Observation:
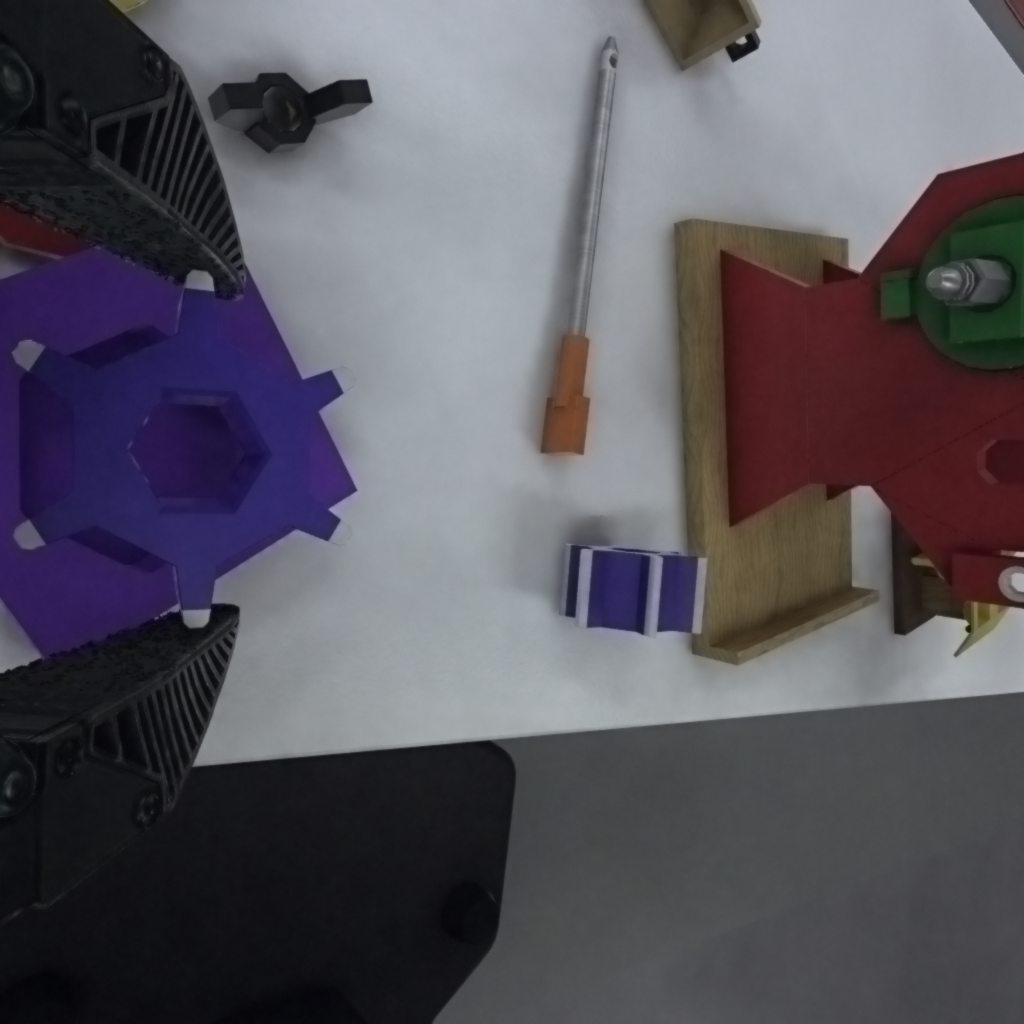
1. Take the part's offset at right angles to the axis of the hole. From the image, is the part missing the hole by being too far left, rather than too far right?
Yes
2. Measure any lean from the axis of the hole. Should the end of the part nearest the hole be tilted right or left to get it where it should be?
left
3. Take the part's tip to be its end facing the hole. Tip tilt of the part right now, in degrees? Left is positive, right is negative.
-14°
